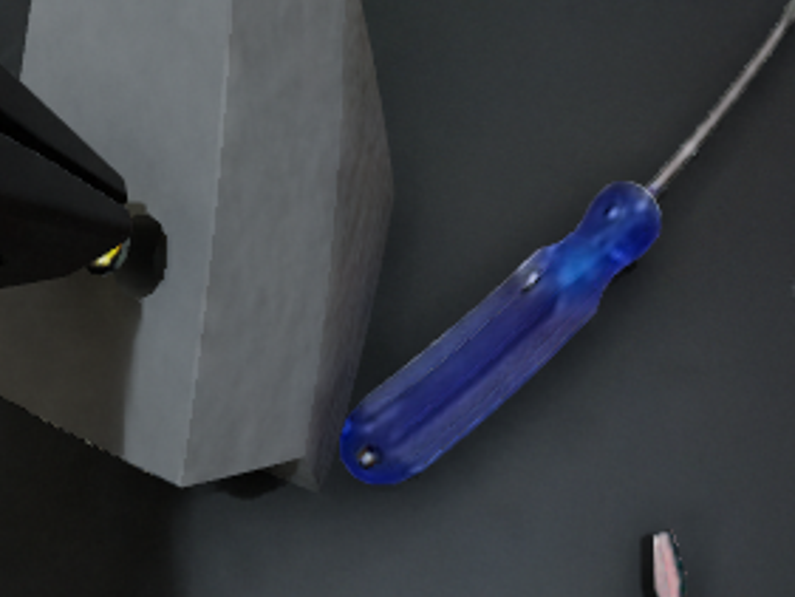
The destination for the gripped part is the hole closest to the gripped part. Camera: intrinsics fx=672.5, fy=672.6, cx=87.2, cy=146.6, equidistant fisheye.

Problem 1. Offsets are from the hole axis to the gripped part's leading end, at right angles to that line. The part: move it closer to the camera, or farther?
Closer
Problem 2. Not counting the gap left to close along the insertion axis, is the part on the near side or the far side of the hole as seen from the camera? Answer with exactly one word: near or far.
far
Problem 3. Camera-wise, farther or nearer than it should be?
Farther
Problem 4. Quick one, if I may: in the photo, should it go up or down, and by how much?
Down, 2.0 mm
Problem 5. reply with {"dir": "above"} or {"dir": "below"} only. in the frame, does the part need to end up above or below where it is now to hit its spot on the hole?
{"dir": "below"}
